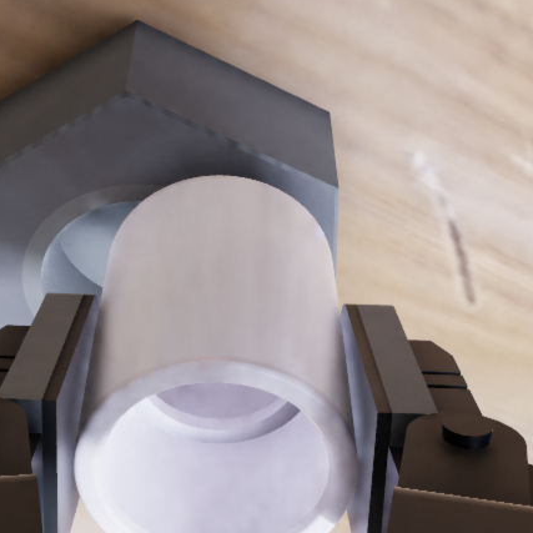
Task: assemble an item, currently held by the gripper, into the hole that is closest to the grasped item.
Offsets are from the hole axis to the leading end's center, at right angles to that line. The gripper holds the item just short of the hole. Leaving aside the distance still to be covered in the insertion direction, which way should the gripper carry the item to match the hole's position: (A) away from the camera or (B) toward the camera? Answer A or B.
A

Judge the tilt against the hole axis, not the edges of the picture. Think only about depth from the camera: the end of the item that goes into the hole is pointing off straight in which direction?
Away from the camera

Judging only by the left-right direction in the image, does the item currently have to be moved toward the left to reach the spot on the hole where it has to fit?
Yes

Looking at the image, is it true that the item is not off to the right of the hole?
No
